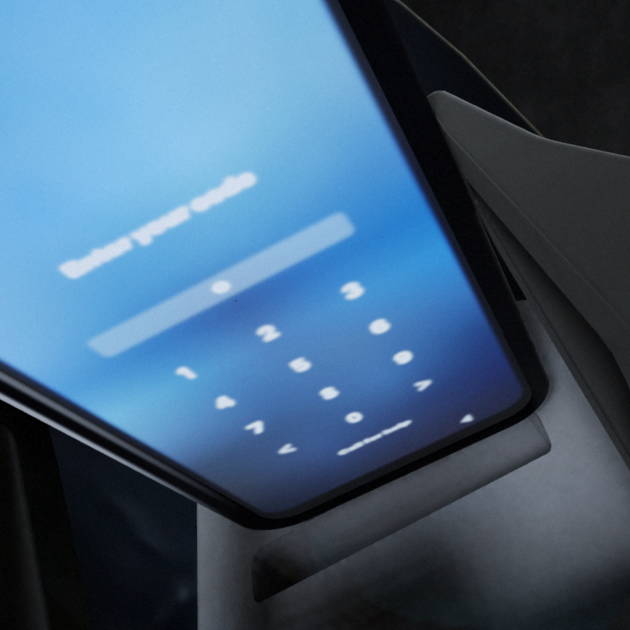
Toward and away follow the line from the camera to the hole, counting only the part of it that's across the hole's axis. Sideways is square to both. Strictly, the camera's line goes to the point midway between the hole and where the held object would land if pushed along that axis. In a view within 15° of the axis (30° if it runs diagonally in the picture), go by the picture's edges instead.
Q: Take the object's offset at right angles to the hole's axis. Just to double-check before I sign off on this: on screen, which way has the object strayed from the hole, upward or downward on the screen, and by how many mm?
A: Upward, 11 mm

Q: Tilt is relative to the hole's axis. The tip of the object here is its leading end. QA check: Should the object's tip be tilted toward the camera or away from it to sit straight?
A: The tip should be tilted 14.2° toward the camera.

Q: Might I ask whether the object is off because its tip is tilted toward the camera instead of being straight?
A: No

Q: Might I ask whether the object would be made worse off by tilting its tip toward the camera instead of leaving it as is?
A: No
